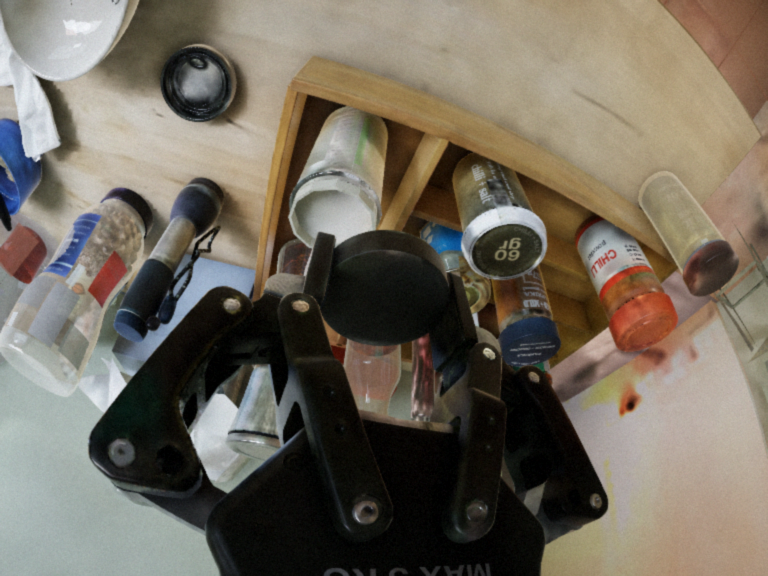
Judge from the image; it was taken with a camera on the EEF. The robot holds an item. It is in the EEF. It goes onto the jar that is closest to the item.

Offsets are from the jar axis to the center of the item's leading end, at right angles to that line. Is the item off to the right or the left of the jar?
It's off to the right.

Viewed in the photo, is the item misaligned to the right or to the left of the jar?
Right

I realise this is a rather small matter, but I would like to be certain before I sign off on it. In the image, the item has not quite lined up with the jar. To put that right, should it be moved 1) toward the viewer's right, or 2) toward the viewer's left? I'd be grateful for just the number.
2

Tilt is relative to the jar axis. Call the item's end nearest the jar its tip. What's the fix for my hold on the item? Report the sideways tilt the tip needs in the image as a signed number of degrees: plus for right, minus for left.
3°

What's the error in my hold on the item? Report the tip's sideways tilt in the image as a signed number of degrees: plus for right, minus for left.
-3°

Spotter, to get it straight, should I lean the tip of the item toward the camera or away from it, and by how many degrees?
Toward the camera, 8°

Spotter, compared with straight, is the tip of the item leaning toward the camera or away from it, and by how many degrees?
Away from the camera, 8°

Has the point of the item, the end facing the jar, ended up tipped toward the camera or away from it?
Away from it

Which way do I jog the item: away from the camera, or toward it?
away

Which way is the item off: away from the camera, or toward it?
toward

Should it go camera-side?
No.
